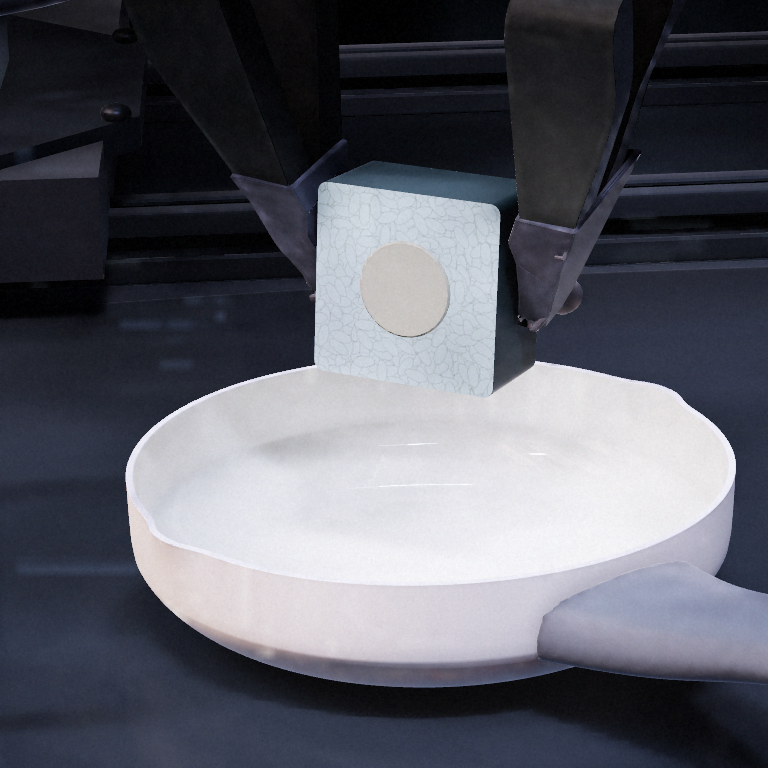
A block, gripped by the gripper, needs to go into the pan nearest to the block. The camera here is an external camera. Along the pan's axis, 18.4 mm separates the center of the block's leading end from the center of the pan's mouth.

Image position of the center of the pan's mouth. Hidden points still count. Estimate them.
(425, 458)
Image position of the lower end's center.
(425, 369)
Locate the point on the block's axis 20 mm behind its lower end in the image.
(428, 268)
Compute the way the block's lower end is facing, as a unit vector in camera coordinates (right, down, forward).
[-0.03, 0.95, 0.30]
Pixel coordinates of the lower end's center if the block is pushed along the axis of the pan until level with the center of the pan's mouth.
(426, 459)
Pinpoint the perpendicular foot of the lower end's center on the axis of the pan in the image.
(424, 369)
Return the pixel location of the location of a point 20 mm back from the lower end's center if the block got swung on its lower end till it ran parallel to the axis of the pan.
(423, 269)
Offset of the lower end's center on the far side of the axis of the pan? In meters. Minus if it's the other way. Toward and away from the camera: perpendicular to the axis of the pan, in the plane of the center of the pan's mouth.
-0.0002
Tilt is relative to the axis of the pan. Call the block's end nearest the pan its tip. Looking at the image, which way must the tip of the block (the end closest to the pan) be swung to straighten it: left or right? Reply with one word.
right
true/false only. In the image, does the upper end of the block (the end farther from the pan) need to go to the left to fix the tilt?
true
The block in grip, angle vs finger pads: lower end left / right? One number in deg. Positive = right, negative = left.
0
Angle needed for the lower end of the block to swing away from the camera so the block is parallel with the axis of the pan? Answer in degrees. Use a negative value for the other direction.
3
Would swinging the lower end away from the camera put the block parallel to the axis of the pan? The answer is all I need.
yes
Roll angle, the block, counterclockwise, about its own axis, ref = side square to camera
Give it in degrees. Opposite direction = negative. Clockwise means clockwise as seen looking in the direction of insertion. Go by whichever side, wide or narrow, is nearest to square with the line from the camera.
-24
